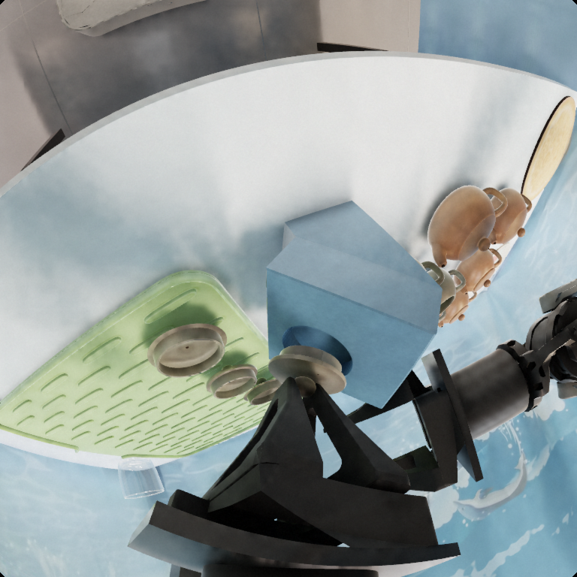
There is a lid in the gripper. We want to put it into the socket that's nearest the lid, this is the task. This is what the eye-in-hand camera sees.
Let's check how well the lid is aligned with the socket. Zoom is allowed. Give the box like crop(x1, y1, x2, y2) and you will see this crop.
crop(240, 290, 390, 440)
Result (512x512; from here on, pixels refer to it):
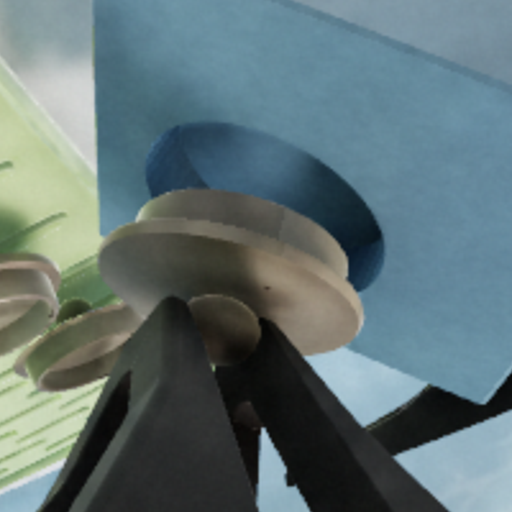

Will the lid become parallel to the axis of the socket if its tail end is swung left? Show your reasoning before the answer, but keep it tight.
Leading end at (242, 245)
20 mm back along its center line: (210, 353)
If it were straight, that would be at (187, 340)
The difference has a component of 26.9 px right
At about 6.35 px/mm, that's 26.9 / 6.35 = 4.2 mm
Its tail end leans asin(4.2 / 20) = 12° that way, so its leading end points left
Answer: Yes

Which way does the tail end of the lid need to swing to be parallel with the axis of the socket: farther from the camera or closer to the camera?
Closer
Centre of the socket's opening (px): (260, 217)
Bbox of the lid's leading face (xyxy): [139, 187, 348, 295]
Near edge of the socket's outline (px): (299, 148)
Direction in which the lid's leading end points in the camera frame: [0.29, -0.72, 0.63]
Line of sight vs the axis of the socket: 57°
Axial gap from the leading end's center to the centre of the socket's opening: 6.9 mm
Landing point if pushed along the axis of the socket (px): (259, 215)
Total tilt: 13°
